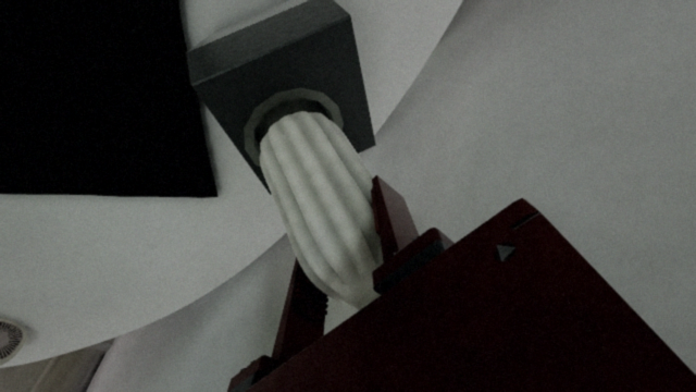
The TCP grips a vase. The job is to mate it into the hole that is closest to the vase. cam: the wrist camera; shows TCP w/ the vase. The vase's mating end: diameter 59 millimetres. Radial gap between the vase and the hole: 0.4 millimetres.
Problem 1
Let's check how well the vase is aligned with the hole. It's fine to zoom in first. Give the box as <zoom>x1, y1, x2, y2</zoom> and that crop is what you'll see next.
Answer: <zoom>140, 100, 430, 390</zoom>
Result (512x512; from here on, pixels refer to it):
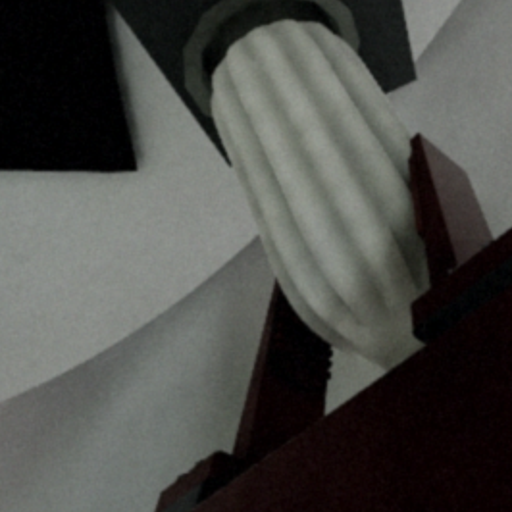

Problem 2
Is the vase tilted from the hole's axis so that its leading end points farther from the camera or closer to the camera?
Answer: closer

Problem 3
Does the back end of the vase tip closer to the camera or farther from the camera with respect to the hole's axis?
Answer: farther

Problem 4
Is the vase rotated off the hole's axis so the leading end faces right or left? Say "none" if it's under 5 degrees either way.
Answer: none

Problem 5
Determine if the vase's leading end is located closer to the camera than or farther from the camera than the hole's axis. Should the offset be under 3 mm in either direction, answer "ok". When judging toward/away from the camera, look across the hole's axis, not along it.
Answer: closer

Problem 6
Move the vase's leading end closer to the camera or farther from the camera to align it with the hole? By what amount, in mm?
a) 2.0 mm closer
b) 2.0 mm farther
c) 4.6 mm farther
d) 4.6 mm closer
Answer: c

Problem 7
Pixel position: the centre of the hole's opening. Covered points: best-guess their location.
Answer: (275, 63)

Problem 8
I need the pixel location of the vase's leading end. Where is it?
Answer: (274, 66)

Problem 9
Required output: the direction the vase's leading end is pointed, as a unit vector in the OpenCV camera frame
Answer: [-0.45, -0.76, 0.46]

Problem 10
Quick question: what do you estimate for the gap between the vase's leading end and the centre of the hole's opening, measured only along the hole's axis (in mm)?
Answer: 6.9

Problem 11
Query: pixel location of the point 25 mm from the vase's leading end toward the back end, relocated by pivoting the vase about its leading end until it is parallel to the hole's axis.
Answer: (293, 106)

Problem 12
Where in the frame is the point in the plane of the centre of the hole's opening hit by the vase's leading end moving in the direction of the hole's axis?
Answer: (269, 56)
